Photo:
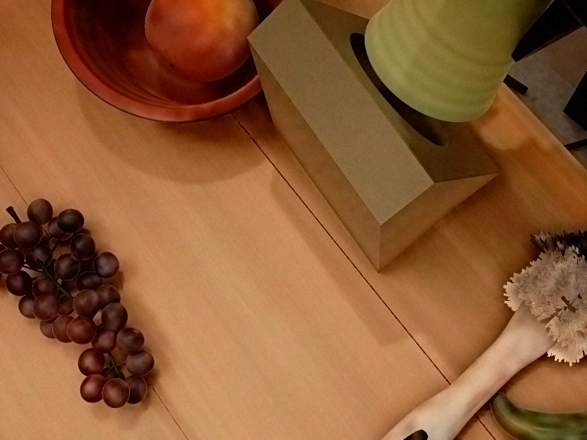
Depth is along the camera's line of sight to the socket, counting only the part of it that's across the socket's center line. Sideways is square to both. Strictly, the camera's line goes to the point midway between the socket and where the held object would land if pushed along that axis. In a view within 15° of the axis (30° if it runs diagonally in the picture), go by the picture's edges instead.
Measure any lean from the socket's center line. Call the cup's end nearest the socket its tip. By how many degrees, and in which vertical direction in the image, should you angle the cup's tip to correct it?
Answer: 9° up
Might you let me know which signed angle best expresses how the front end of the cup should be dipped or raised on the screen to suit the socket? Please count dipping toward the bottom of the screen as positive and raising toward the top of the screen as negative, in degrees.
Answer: -9°
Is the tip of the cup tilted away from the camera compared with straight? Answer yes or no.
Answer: yes
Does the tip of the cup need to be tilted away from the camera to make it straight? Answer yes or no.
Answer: no
